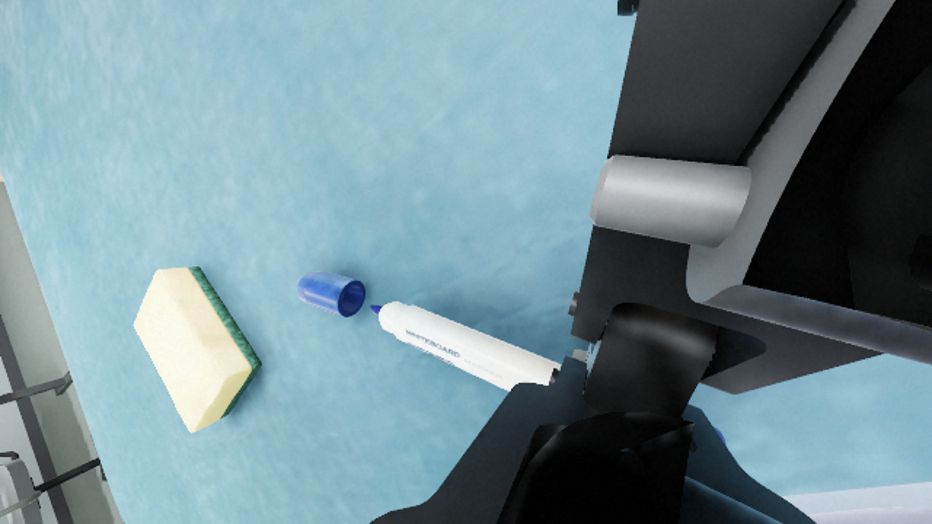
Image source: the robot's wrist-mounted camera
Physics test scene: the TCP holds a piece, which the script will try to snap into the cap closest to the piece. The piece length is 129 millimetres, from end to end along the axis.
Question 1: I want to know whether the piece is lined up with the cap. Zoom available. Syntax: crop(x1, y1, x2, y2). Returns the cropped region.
crop(290, 240, 440, 390)
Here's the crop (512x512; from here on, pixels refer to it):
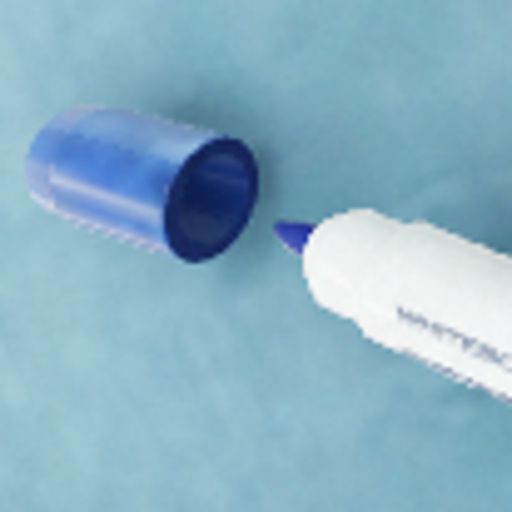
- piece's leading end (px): (278, 227)
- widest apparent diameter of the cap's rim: 96 px
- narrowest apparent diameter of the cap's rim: 62 px
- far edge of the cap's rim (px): (243, 208)
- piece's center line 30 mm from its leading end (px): (462, 307)
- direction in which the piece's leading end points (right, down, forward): [-0.88, -0.27, 0.39]
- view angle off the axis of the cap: 50 degrees
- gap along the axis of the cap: 17.4 mm
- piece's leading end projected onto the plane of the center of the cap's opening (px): (179, 197)
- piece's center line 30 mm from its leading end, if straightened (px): (472, 285)
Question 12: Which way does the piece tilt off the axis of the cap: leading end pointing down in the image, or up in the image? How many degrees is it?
up, 5 degrees
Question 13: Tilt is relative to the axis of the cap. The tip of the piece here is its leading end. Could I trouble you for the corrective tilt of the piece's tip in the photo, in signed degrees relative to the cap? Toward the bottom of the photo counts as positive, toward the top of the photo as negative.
+5°
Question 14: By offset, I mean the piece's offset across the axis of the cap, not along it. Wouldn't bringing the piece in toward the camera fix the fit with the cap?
No
